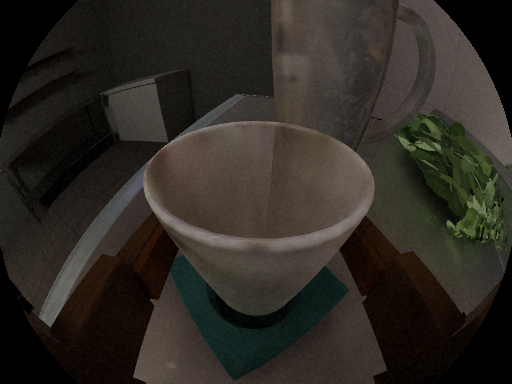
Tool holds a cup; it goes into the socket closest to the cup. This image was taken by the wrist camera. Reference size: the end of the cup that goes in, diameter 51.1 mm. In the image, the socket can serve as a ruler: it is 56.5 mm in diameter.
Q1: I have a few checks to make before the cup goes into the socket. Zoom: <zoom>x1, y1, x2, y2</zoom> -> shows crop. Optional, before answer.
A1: <zoom>80, 60, 380, 360</zoom>
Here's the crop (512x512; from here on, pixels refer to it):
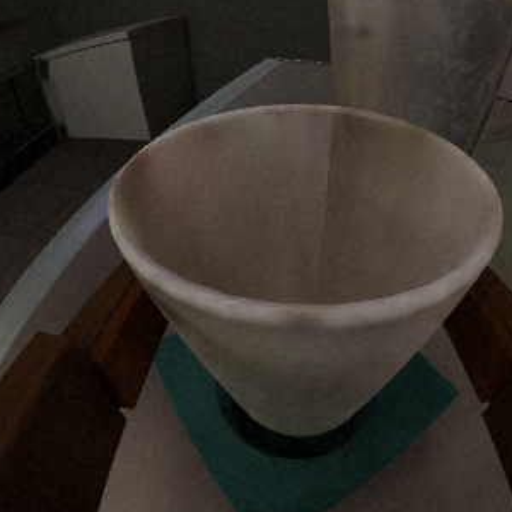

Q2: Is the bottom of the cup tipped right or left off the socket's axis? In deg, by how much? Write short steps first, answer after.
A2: Bottom at (300, 374)
50 mm back along its center line: (304, 271)
If it were straight, that would be at (304, 292)
The difference has a component of 0.7 px left
At about 5.02 px/mm, that's 0.7 / 5.02 = 0.1 mm
Its top leans asin(0.1 / 50) = 0° that way
Answer: 0 degrees

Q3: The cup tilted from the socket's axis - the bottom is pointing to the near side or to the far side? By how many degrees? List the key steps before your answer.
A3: If it were straight, the cup would be seen about 19° from end-on
It's seen about 25° from end-on
Its top leans 25 - 19 = 6° to the far side, so its bottom points to the near side
Answer: Near side, 6 degrees

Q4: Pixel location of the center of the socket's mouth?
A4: (295, 379)

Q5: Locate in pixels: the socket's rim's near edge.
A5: (293, 459)

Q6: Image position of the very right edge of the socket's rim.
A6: (377, 377)

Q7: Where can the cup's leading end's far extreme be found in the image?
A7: (301, 321)

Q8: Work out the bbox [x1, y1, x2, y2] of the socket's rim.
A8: [215, 310, 376, 459]

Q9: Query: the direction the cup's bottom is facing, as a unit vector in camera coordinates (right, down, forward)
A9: [-0.01, 0.79, 0.61]

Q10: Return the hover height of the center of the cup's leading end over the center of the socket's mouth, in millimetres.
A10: 4.7 mm

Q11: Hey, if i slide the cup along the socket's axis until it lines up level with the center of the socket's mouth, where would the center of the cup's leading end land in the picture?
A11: (300, 378)
